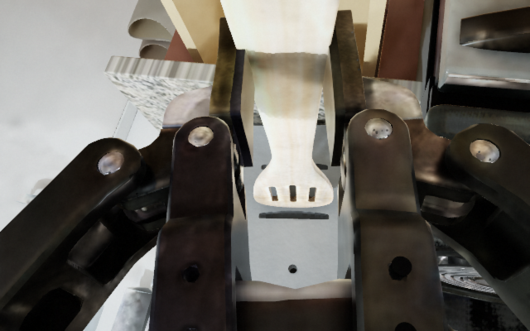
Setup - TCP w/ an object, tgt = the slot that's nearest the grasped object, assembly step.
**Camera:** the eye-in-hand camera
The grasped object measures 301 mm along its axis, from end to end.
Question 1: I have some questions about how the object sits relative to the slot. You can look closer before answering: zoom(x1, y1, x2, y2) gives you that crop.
zoom(190, 20, 430, 260)
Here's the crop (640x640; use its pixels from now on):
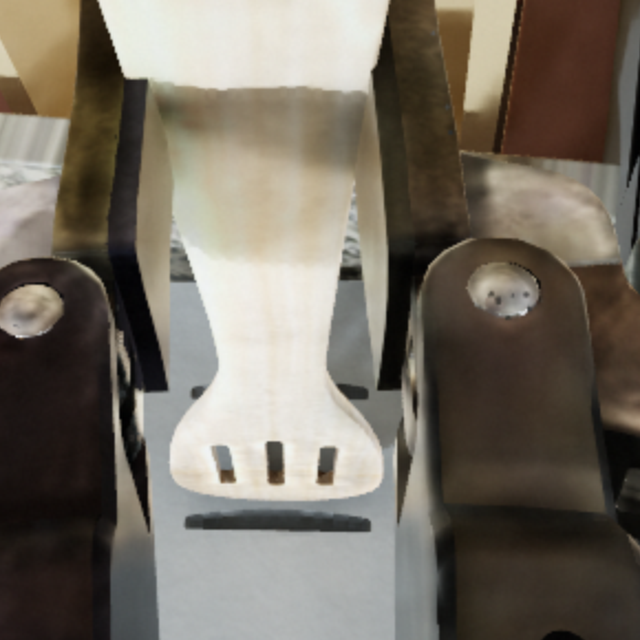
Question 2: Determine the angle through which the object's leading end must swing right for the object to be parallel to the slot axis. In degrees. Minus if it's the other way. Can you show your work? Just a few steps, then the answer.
Leading end at (276, 494)
50 mm back along its center line: (275, 459)
If it were straight, that would be at (270, 443)
The difference has a component of 4.2 px right
At about 3.82 px/mm, that's 4.2 / 3.82 = 1.1 mm
Its rear end leans asin(1.1 / 50) = 1° that way, so its leading end points left
Answer: 1
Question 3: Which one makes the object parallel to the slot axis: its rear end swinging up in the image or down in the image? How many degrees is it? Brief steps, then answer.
Leading end at (276, 494)
50 mm back along its center line: (275, 459)
If it were straight, that would be at (270, 443)
The difference has a component of 15.7 px down in the image
At about 3.63 px/mm, that's 15.7 / 3.63 = 4.3 mm
Its rear end leans asin(4.3 / 50) = 5° that way, so its leading end points up in the image
Answer: 5° up
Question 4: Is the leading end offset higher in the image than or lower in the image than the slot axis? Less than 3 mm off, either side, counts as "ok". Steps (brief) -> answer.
Leading end at (276, 494), slot at (276, 519)
Gap along the axis ≈ 1.4 mm
Pushed straight in, it lands at (276, 496)
Its miss has a component of 23.7 px up in the image
Scale that way ≈ 3.15 px/mm
Offset = 23.7 / 3.15 = 7.5 mm
Answer: Higher
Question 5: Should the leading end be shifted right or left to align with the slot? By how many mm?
0.3 mm left
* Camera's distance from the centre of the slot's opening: 31.1 cm
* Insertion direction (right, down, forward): [0.10, 0.37, 0.92]
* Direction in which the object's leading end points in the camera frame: [0.08, 0.29, 0.95]
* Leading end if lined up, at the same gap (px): (276, 518)
